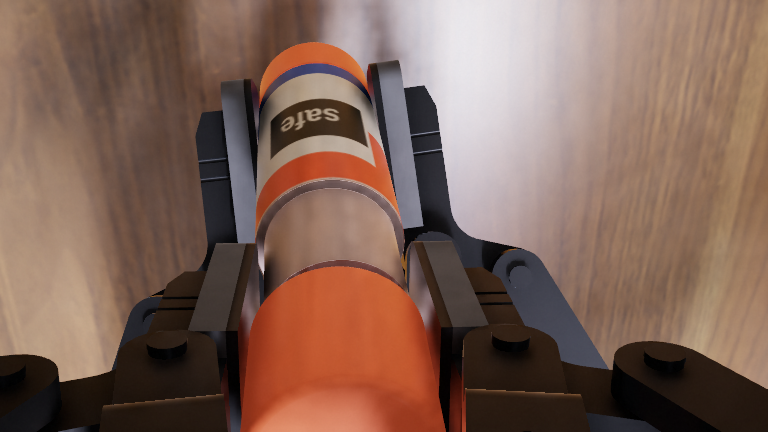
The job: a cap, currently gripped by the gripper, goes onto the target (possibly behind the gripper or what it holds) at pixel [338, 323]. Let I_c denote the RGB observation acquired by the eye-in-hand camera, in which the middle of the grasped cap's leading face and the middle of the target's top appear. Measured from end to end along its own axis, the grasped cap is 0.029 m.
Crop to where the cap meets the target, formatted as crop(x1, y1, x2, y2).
crop(150, 92, 490, 432)
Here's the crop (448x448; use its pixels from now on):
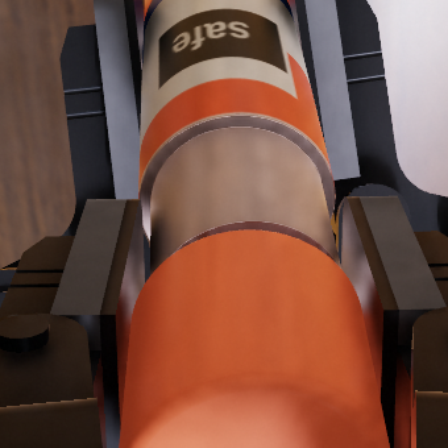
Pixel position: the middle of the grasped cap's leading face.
(247, 332)
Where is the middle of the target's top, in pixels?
(248, 305)
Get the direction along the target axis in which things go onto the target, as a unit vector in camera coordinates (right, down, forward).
[-0.11, -0.49, 0.86]
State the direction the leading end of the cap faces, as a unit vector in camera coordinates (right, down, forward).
[-0.07, -0.42, 0.91]
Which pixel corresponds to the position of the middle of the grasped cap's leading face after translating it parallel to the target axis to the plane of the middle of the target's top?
(244, 300)
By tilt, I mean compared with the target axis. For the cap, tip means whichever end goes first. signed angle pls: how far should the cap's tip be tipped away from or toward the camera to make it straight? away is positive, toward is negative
-5.1°
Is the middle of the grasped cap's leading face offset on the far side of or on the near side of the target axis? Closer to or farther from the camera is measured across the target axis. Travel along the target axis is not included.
Near side
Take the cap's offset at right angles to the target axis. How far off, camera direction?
1 mm too close to the camera.
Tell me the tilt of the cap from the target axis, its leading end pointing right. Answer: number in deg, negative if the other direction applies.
+1.5
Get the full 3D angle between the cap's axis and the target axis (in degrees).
5.3
